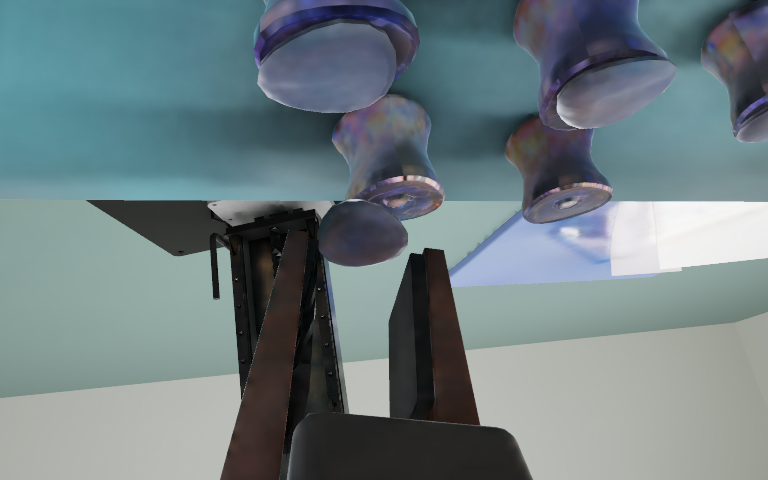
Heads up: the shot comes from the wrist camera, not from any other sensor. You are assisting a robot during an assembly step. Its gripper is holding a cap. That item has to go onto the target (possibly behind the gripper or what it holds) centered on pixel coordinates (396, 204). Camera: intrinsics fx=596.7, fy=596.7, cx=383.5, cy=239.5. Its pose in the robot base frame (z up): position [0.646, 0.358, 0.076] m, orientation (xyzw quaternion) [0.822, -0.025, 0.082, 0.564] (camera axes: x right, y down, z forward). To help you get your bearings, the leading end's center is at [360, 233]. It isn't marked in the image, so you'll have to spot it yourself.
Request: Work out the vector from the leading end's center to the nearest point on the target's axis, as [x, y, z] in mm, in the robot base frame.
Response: [9.1, -0.3, 0.0]
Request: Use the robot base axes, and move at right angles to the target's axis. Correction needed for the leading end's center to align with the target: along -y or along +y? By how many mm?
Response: -y, 0.3 mm
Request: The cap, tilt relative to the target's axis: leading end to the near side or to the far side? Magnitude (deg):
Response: far side, 25°
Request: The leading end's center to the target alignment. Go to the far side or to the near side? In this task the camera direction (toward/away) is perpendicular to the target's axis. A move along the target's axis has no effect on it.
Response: far side
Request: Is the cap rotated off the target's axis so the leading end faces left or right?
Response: right
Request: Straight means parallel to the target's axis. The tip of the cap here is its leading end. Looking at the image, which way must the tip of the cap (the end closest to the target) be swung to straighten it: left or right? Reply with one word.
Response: left
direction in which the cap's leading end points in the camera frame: [-0.01, -0.70, 0.71]
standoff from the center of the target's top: 6.1 mm
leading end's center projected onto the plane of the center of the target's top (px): [356, 208]
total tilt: 26°
